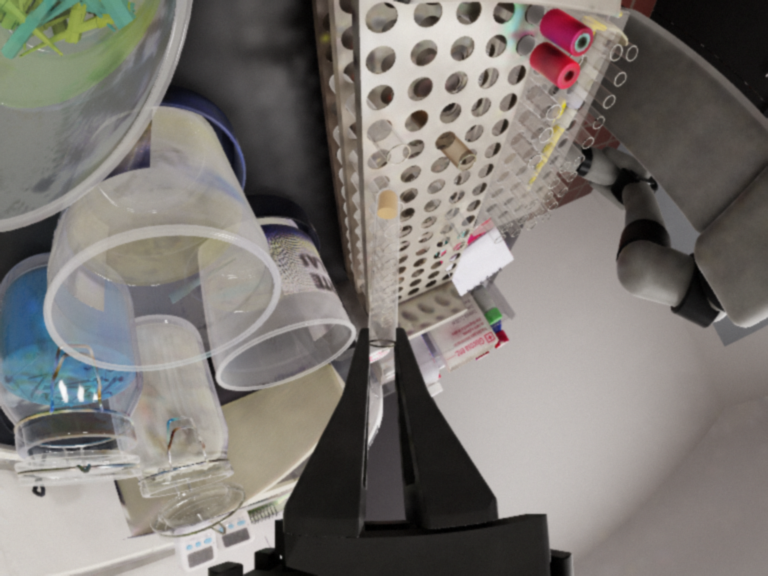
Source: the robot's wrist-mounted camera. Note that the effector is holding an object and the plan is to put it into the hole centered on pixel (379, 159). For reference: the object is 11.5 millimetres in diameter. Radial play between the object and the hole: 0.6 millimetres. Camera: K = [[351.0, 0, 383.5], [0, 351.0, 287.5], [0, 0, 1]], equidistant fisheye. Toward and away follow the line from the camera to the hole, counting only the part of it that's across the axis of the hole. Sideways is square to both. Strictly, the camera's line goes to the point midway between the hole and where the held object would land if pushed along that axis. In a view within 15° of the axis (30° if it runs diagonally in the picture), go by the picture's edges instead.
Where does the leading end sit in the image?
(388, 189)
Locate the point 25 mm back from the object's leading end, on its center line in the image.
(386, 233)
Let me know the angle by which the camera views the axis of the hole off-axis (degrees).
49
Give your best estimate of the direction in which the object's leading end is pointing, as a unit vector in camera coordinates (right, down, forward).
[0.04, -0.92, 0.38]
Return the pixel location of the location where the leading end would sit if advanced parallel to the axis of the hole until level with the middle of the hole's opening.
(374, 170)
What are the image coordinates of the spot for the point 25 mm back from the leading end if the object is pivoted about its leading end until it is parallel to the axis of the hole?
(413, 227)
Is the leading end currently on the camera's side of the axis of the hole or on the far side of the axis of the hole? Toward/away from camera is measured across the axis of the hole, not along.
Far side
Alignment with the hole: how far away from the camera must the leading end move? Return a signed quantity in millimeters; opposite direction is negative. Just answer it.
-5
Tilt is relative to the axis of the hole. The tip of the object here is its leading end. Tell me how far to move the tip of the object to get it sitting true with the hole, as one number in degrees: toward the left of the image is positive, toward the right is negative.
27°
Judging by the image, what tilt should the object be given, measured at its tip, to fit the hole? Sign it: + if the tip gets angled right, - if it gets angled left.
-27°
